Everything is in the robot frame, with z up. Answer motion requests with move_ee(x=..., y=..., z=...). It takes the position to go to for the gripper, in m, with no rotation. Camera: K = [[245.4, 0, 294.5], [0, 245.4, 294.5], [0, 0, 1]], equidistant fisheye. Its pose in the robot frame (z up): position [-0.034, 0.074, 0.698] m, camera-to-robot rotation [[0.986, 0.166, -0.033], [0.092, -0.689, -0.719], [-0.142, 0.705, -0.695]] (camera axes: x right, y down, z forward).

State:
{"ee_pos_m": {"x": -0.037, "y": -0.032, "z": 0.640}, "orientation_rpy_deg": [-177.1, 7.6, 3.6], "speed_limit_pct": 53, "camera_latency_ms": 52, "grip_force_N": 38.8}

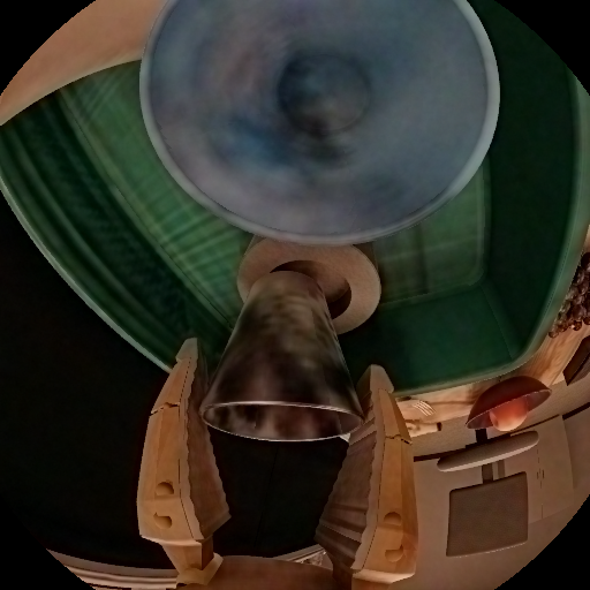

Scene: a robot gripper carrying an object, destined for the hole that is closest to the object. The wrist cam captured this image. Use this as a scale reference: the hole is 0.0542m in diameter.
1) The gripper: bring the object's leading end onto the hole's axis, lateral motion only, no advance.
move_ee(x=-0.025, y=-0.032, z=0.640)
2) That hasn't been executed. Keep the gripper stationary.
move_ee(x=-0.037, y=-0.032, z=0.640)
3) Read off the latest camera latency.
52 ms
